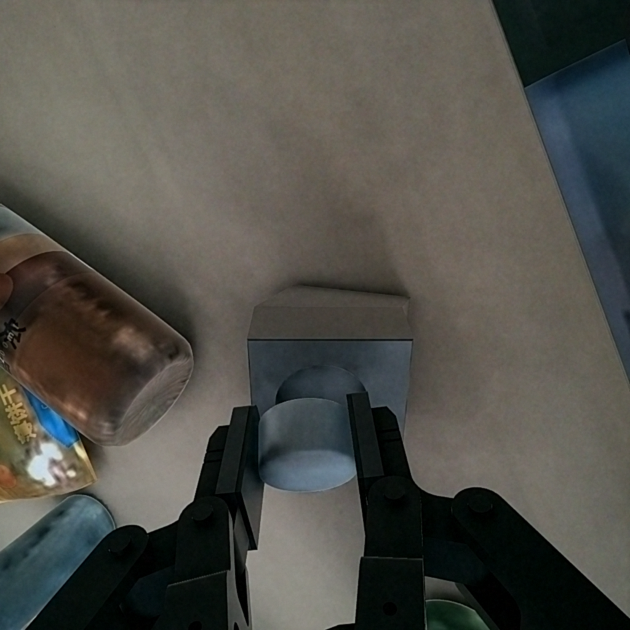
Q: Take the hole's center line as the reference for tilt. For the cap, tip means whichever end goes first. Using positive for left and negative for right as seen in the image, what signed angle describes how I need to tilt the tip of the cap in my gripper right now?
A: -4°
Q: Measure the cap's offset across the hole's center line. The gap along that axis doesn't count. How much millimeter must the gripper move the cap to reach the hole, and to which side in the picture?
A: 5 mm to the right
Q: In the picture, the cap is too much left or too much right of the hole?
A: Too much left
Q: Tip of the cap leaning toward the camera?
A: Yes
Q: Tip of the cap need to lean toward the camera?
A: No
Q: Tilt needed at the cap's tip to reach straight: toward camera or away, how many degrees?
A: Away, 23°
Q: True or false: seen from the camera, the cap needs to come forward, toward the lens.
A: False
